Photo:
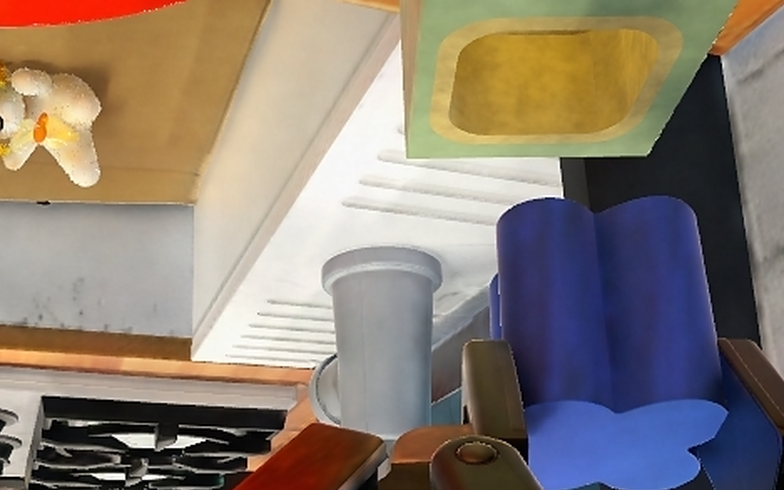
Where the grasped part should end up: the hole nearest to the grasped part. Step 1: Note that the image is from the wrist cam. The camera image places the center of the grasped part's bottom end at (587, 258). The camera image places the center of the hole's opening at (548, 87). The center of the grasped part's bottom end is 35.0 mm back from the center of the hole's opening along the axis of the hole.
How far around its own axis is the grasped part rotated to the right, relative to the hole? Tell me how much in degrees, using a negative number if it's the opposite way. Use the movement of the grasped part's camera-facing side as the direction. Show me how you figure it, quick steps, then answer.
Across its leading end, its midline runs from (491, 259) to (682, 258)
Matched to the hole, that would run from (492, 256) to (681, 261)
So it's rolled about 3° to the left
So: -3
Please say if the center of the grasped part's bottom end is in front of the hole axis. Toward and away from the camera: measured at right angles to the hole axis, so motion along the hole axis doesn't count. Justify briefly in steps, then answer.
Leading end at (587, 258), hole at (548, 87)
Gap along the axis ≈ 35.0 mm
Pushed straight in, it lands at (572, 89)
Its miss has a component of 5.1 px away from the viewer
Scale that way ≈ 2.7 px/mm
Offset = 5.1 / 2.7 = 1.9 mm
So: no
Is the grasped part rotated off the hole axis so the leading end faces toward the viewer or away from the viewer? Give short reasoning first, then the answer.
If it were straight, the grasped part would be seen about 69° from end-on
It's seen about 54° from end-on
Its back end leans 69 - 54 = 15° toward the viewer, so its leading end points away from the viewer
So: away
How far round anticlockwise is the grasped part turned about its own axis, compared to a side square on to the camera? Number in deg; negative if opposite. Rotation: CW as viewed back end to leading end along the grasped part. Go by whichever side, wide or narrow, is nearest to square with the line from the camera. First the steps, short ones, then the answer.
Across its leading end, its midline runs from (491, 259) to (682, 258)
Square to the camera, that would run from (492, 270) to (685, 246)
So it's rolled about 12° clockwise
So: -12
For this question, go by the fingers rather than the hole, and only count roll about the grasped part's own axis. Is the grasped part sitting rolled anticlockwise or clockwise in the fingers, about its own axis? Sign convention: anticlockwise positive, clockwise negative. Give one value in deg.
-1
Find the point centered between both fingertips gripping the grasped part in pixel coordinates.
(602, 387)
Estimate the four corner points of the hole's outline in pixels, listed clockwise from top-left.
(462, 30), (672, 29), (618, 133), (444, 135)
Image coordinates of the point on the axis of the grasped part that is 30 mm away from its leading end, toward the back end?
(602, 400)
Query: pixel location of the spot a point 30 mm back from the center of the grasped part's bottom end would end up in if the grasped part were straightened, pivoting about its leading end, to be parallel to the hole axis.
(600, 416)
